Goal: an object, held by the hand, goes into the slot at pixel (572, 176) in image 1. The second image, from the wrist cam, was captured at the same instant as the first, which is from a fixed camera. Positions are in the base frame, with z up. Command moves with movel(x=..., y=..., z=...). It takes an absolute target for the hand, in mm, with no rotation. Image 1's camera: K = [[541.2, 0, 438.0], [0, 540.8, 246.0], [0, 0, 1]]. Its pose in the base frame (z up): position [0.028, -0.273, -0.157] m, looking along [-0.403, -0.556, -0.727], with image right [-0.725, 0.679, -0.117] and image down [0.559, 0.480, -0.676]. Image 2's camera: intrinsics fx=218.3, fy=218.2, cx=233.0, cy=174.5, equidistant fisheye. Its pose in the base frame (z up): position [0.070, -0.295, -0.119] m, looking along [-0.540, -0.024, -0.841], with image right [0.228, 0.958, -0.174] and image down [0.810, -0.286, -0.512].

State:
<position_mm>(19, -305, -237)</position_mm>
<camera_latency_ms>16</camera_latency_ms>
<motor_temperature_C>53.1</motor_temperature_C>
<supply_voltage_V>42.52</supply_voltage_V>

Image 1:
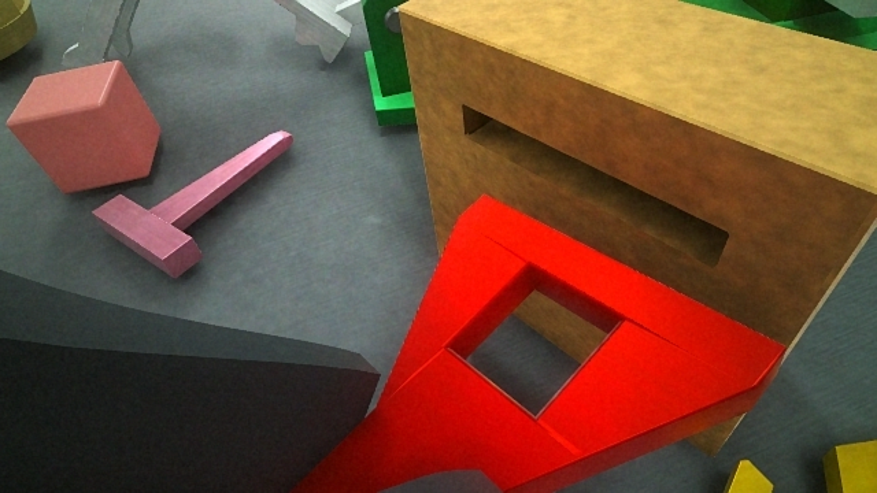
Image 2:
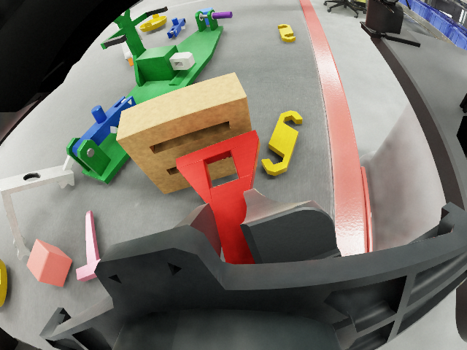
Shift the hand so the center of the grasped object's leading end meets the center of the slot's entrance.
movel(x=8, y=-321, z=-231)
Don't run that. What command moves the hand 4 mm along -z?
movel(x=19, y=-305, z=-241)
